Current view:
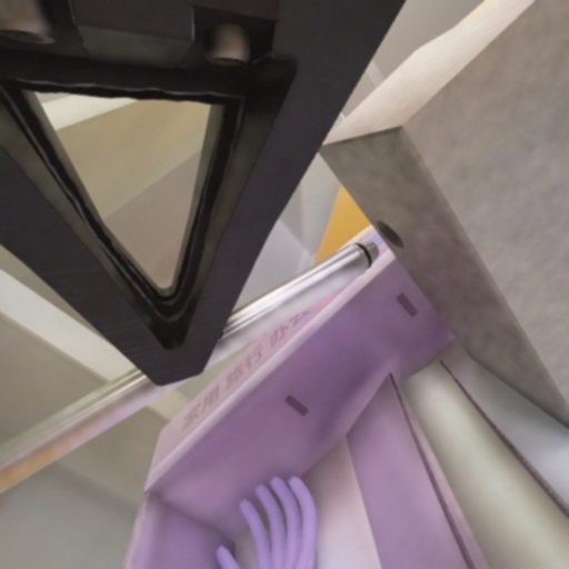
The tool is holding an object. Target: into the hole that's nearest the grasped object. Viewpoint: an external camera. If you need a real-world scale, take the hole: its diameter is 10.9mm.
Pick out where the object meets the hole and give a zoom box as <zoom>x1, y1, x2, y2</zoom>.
<zoom>280, 200, 440, 360</zoom>
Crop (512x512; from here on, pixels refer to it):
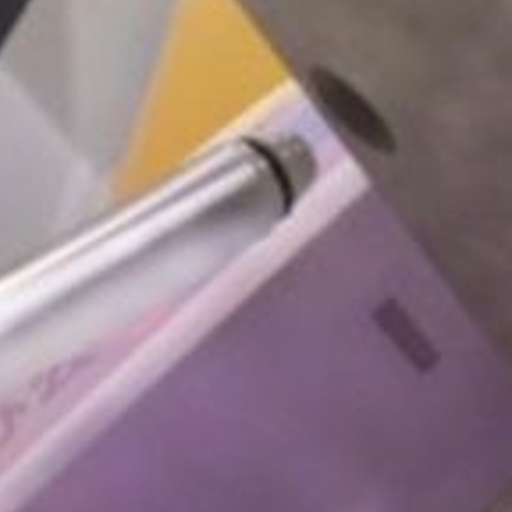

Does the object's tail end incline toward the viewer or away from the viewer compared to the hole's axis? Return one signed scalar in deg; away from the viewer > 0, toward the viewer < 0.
-18

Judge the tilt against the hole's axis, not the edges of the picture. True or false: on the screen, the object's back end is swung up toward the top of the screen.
True

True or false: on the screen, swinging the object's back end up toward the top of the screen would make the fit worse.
True

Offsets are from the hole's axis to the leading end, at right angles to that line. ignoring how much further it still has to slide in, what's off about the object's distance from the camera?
it's too far
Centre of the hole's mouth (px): (351, 110)
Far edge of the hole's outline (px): (340, 121)
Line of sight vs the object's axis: 61 deg
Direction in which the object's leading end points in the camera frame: [0.85, -0.49, 0.21]
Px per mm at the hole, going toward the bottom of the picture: 11.1
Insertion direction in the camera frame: [0.73, -0.68, -0.08]
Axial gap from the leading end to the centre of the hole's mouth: 5.3 mm
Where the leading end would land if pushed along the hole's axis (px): (346, 114)
